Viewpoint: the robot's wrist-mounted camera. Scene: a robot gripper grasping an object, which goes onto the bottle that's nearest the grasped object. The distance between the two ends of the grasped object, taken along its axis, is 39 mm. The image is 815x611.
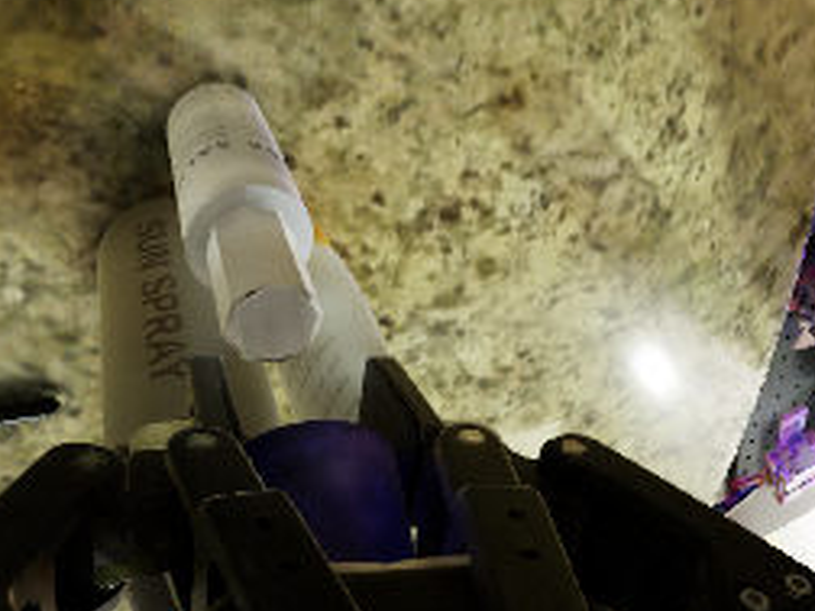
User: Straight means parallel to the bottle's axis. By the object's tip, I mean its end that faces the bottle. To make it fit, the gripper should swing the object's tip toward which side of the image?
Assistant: Left
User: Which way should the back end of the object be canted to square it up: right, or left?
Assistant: It should be canted right.
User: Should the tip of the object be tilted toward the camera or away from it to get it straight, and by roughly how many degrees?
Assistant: Away from the camera, 4°
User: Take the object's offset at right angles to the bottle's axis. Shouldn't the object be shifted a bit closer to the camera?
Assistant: Yes
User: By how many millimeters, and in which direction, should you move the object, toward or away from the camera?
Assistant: 9.7 mm toward the camera
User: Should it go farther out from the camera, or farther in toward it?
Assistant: Farther in toward the camera, 9.7 mm.
